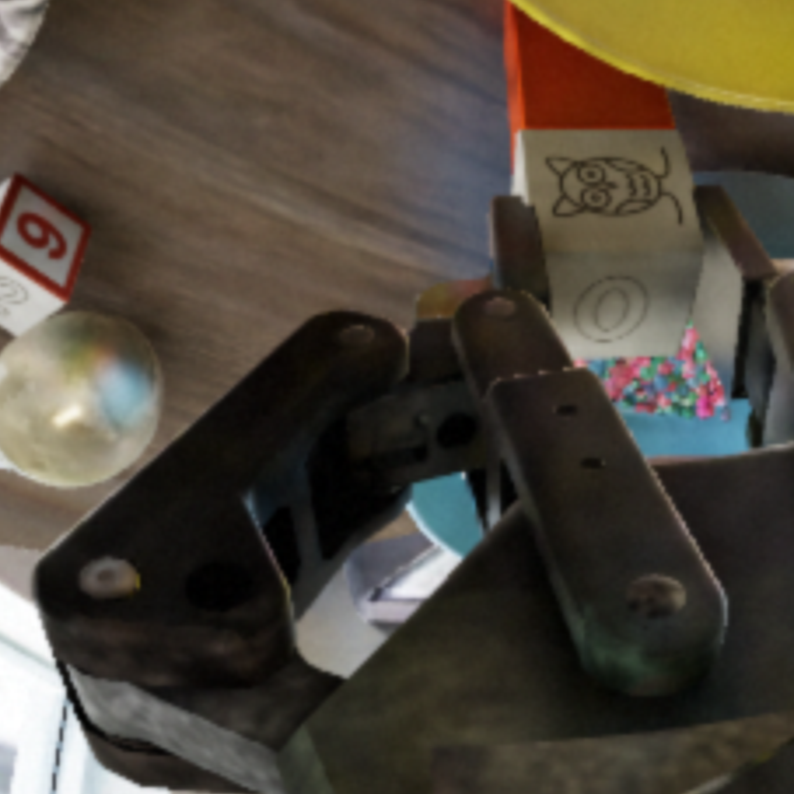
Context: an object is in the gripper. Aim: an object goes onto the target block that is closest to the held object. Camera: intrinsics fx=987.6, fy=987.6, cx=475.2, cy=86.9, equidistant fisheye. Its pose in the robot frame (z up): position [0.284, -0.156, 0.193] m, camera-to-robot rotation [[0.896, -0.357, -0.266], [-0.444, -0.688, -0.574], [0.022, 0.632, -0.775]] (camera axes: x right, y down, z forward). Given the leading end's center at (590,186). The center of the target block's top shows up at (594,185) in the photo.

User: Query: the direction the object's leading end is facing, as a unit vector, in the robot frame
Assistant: [-0.01, 0.01, -1.00]
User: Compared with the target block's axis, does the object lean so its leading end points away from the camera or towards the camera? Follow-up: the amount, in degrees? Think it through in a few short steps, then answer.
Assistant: Leading end at (590,186)
20 mm back along its center line: (603,266)
If it were straight, that would be at (602,266)
The difference has a component of 0.4 px away from the camera
At about 3.64 px/mm, that's 0.4 / 3.64 = 0.1 mm
Its back end leans asin(0.1 / 20) = 0° that way
Final answer: 0°
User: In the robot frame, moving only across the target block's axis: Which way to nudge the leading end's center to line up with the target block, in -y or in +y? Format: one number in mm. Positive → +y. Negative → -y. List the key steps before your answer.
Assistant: Move right ≈ 0.7 mm, along [0.96, -0.27, 0.00]
Move away from the camera ≈ 1.7 mm, along [-0.27, -0.96, 0.00]
y: 0.7 × -0.27 + 1.7 × -0.96 = -1.8 mm
Final answer: -1.8
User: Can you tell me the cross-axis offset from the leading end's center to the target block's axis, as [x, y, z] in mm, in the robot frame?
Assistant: [0.3, -1.9, 0.0]
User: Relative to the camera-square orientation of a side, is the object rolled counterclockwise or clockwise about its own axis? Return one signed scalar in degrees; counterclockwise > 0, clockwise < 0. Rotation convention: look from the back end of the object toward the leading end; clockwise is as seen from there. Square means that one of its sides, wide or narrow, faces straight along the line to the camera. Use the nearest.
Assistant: -13
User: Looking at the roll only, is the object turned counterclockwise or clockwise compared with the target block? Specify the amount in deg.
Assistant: 2° clockwise
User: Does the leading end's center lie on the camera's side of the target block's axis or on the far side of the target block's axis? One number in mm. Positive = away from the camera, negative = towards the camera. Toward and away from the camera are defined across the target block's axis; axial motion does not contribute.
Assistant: -1.7
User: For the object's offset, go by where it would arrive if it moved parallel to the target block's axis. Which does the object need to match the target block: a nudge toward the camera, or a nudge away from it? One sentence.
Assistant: It needs a nudge away from the camera.
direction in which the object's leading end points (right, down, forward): [-0.04, -0.63, 0.77]
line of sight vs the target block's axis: 46°
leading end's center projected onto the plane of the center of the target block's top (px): (589,179)
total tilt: 1°
